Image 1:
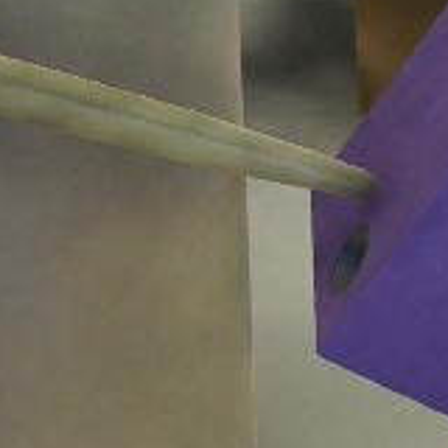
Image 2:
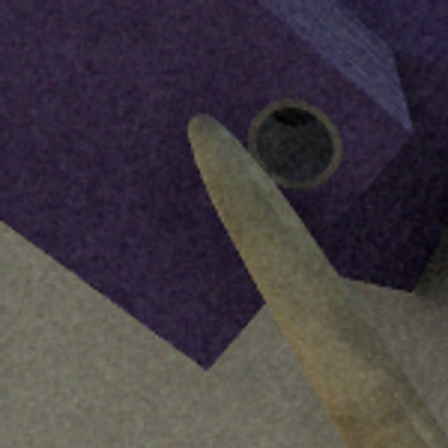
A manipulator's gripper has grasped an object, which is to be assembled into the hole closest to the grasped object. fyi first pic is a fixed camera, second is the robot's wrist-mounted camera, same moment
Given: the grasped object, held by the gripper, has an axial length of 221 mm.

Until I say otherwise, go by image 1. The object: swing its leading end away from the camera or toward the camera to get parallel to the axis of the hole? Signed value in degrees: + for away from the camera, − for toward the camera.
2
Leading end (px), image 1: (371, 186)
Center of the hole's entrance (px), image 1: (349, 260)
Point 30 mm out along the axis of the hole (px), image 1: (21, 100)
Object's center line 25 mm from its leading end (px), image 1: (78, 106)
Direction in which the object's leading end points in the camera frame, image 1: [0.88, 0.27, 0.38]
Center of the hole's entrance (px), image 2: (295, 145)
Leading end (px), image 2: (203, 128)
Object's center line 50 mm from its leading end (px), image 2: (359, 382)
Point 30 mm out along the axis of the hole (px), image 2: (299, 245)
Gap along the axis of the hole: 1.2 mm
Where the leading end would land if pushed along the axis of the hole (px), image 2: (203, 124)
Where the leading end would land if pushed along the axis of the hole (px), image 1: (383, 192)

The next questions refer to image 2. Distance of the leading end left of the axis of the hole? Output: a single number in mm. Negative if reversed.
6.0

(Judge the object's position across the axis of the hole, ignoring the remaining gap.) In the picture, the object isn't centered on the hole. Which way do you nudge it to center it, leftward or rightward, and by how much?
Rightward, 6.0 mm
